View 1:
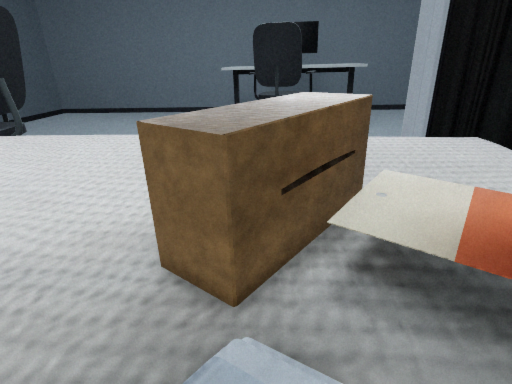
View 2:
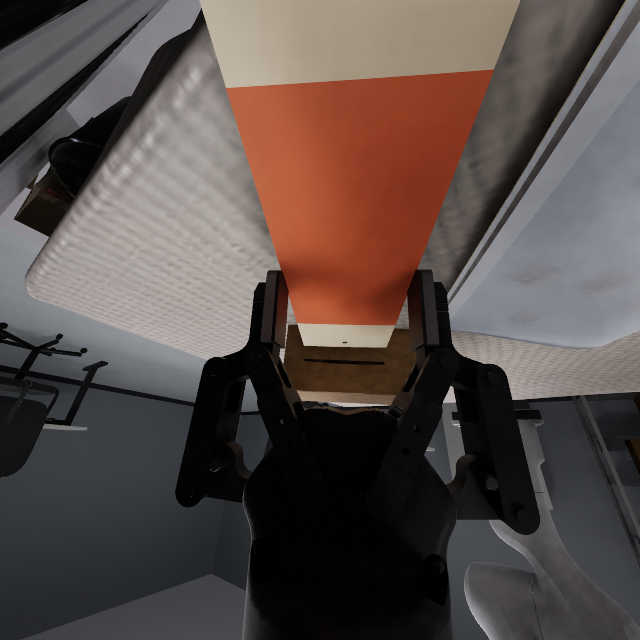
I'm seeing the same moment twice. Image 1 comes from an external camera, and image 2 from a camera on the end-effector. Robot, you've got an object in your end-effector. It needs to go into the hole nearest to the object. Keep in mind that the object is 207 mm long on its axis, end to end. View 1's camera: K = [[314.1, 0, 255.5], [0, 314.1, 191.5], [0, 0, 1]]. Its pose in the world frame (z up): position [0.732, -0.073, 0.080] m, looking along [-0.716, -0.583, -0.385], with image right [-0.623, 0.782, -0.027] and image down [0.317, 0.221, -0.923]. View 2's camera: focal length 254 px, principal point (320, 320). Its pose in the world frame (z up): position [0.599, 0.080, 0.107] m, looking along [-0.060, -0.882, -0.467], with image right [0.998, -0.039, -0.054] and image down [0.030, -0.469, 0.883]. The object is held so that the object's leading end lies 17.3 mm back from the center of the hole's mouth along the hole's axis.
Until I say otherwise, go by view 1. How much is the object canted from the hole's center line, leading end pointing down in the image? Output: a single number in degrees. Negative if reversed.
-1
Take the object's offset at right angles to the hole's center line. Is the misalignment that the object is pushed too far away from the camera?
Yes
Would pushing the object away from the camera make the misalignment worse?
Yes
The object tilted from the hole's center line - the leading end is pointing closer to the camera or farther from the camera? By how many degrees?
2° closer
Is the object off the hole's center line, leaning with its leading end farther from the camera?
no
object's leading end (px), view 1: (360, 190)
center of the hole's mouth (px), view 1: (324, 167)
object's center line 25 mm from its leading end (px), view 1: (424, 206)
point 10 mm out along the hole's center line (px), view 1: (345, 171)
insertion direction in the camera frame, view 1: [-0.78, -0.22, 0.58]
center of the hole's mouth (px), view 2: (343, 362)
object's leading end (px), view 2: (344, 346)
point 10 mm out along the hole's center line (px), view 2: (344, 358)
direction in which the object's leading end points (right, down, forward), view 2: [0.07, 0.50, 0.86]
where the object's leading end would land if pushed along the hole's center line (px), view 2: (343, 353)
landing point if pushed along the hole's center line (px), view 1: (324, 182)
